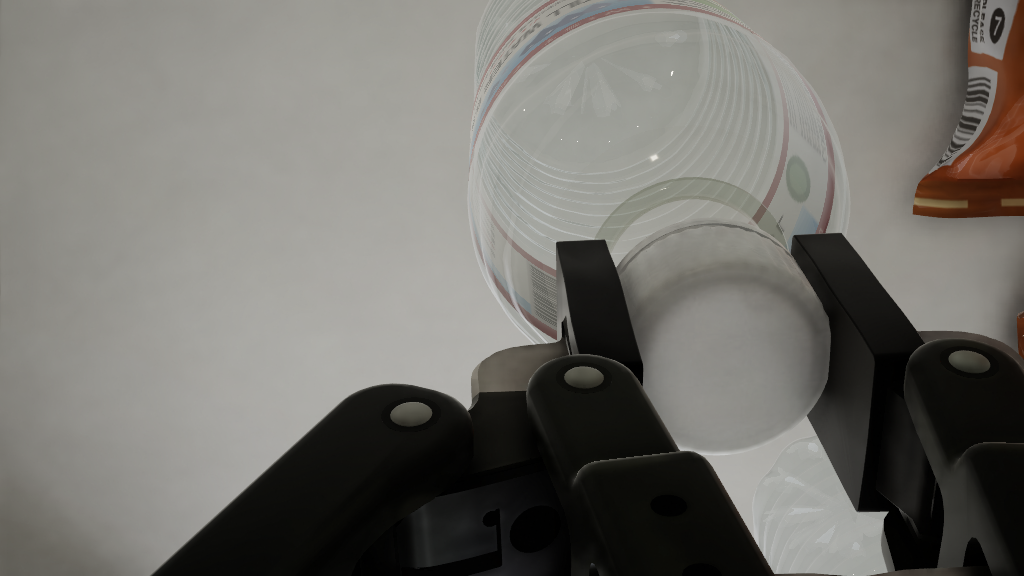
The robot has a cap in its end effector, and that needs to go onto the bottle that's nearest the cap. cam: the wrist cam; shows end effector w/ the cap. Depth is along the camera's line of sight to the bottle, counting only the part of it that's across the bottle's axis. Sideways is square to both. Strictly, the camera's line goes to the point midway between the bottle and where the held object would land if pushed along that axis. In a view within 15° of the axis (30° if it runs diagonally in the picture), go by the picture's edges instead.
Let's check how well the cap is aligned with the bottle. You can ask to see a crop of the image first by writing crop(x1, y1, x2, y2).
crop(430, 110, 860, 540)
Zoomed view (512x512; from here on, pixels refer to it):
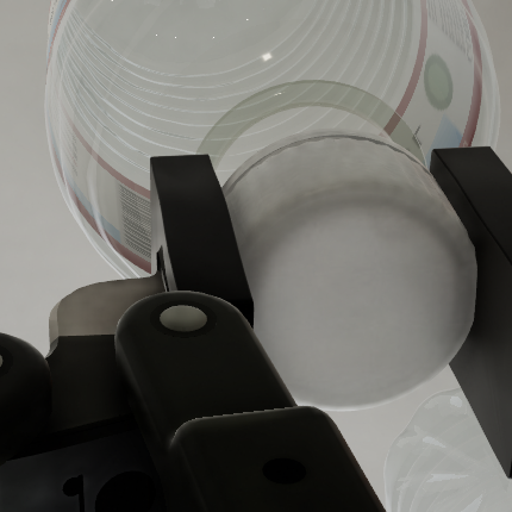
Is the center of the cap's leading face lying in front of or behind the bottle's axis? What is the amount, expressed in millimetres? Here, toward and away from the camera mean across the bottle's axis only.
Behind, 1.9 mm
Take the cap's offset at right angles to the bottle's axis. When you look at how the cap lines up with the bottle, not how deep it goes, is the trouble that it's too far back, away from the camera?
Yes
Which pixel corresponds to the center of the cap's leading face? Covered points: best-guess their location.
(326, 244)
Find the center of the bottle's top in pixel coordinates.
(308, 201)
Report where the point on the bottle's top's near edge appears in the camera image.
(261, 93)
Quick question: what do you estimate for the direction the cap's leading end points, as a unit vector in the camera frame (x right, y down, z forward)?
[-0.03, -0.38, 0.92]
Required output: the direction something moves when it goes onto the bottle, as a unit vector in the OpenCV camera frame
[-0.02, -0.37, 0.93]
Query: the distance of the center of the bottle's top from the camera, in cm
17.6 cm
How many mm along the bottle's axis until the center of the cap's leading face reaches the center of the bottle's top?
9.3 mm
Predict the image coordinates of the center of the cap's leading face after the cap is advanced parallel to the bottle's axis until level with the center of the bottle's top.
(313, 214)
